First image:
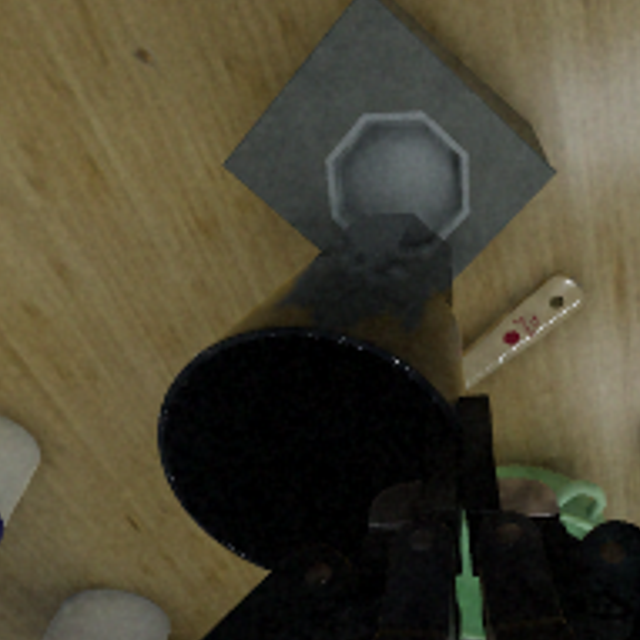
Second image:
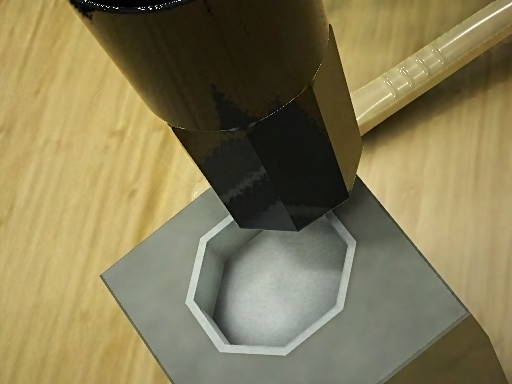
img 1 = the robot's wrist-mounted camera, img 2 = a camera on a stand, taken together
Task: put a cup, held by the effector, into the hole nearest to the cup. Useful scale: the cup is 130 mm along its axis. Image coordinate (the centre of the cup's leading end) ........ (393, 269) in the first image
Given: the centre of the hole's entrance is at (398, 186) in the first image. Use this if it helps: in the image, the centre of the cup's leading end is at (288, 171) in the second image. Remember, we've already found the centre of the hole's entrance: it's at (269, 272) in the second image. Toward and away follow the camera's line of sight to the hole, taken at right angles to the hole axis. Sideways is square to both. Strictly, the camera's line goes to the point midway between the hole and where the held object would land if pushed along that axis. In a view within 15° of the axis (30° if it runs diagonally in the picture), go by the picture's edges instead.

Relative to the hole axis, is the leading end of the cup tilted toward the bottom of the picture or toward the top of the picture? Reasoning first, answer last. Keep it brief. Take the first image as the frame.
Leading end at (393, 269)
50 mm back along its center line: (371, 322)
If it were straight, that would be at (379, 302)
The difference has a component of 20.1 px toward the bottom of the picture
At about 2.72 px/mm, that's 20.1 / 2.72 = 7.4 mm
Its rear end leans asin(7.4 / 50) = 9° that way, so its leading end points toward the top of the picture
Answer: Up
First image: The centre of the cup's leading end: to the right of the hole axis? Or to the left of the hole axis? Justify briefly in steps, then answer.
Leading end at (393, 269), hole at (398, 186)
Gap along the axis ≈ 9.2 mm
Pushed straight in, it lands at (395, 264)
Its miss has a component of 3.9 px to the left
Scale that way ≈ 2.34 px/mm
Offset = 3.9 / 2.34 = 1.7 mm
Answer: Left
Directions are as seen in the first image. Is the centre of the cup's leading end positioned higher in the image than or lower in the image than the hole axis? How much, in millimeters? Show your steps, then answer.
Leading end at (393, 269), hole at (398, 186)
Gap along the axis ≈ 9.2 mm
Pushed straight in, it lands at (395, 264)
Its miss has a component of 78.8 px toward the bottom of the picture
Scale that way ≈ 2.32 px/mm
Offset = 78.8 / 2.32 = 34.0 mm
Answer: Lower, 34.0 mm
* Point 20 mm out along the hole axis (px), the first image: (393, 191)
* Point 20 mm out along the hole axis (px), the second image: (246, 247)
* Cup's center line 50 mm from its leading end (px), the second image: (245, 80)
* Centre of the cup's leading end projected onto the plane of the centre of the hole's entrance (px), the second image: (298, 183)
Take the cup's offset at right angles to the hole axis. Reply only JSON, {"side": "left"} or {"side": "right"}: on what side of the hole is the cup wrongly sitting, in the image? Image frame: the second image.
{"side": "right"}
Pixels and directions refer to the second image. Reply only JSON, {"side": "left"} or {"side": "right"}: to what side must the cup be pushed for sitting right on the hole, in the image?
{"side": "left"}
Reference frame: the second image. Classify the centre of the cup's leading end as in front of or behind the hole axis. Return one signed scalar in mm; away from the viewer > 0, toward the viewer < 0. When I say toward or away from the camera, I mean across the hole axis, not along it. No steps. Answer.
+20.4
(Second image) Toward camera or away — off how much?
20.4 mm away from the camera.
